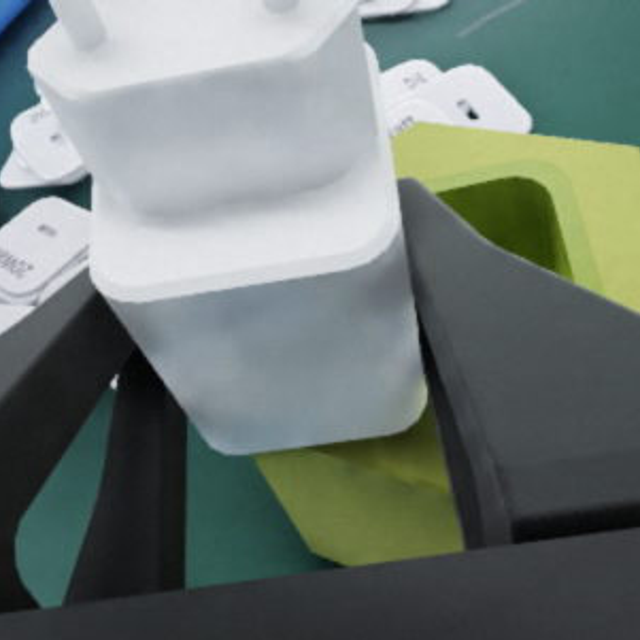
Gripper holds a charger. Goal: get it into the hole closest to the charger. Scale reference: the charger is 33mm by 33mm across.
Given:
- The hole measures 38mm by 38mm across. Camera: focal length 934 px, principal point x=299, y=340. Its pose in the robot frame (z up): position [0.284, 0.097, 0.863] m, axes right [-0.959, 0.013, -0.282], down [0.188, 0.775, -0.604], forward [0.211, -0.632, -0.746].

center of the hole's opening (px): x=441, y=277
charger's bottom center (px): x=307, y=344
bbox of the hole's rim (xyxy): [319, 168, 593, 398]
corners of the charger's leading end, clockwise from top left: x=198, y=269, x=404, y=235, x=433, y=431, x=200, y=462
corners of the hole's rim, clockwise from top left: x=319, y=218, x=544, y=168, x=593, y=350, x=326, y=398
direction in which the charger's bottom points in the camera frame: [0.18, 0.47, 0.86]
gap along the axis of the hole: 4.1 mm
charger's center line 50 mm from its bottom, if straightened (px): x=179, y=66
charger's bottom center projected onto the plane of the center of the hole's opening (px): x=314, y=360
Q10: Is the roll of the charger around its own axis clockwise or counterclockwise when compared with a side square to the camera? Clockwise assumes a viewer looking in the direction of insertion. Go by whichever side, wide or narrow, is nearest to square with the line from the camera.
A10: clockwise
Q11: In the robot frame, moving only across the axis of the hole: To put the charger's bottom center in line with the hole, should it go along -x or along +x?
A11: -x
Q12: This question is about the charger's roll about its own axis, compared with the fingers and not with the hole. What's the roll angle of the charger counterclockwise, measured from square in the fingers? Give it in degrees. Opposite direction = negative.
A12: -0.9
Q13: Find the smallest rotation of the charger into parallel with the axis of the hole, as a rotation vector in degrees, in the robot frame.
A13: [10, 5, 0]
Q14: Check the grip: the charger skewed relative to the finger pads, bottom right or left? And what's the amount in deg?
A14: left, 0.3 degrees
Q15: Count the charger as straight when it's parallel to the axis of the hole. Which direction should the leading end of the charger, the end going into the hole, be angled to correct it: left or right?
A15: right
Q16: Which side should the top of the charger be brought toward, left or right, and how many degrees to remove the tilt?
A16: Left, 3.4°
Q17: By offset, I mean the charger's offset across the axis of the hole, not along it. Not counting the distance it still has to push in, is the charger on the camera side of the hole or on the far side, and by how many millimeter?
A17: On the camera side, 7.5 mm.
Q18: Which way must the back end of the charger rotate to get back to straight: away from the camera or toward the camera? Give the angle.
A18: Away from the camera, 10.9°
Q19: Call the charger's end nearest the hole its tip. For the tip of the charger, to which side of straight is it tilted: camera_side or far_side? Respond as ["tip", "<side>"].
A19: ["tip", "far_side"]
